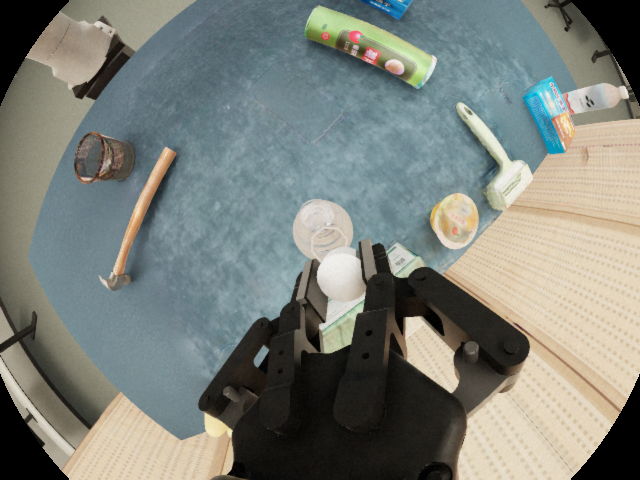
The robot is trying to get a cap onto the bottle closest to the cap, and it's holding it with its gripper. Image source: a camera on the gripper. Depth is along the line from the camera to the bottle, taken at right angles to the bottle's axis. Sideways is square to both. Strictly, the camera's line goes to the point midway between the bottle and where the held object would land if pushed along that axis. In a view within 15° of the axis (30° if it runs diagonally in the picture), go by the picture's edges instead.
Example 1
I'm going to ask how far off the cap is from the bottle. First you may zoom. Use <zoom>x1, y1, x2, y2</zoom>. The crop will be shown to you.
<zoom>270, 200, 420, 350</zoom>
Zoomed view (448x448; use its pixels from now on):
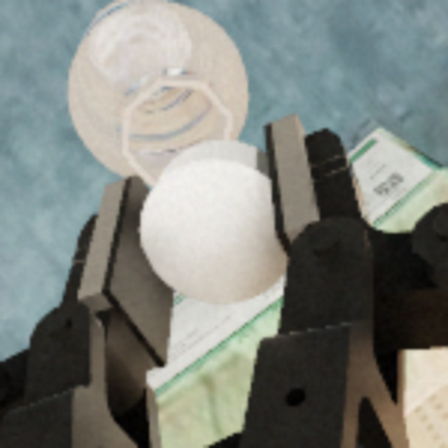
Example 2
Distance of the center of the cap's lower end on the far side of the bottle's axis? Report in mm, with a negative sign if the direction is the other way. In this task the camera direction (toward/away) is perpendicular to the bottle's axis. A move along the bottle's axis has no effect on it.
17
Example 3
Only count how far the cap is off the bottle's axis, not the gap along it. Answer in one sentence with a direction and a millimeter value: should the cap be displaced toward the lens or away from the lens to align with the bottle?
It should be displaced 17 mm toward the lens.
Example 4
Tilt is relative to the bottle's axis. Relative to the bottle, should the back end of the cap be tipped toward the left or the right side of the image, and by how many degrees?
Toward the right side, 16 degrees
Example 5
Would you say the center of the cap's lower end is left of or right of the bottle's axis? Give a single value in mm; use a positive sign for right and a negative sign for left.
2
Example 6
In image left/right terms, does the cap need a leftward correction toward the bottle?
Yes
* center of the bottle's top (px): (177, 134)
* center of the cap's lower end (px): (225, 210)
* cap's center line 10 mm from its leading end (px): (219, 228)
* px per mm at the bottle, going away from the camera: 4.6
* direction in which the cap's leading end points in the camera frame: [0.22, -0.25, 0.94]
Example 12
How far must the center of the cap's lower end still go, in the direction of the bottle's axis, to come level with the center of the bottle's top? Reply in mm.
Unclear when looking along the axis: roughly 4 to 20 mm. A look from the side would help.
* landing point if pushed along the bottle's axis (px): (219, 198)
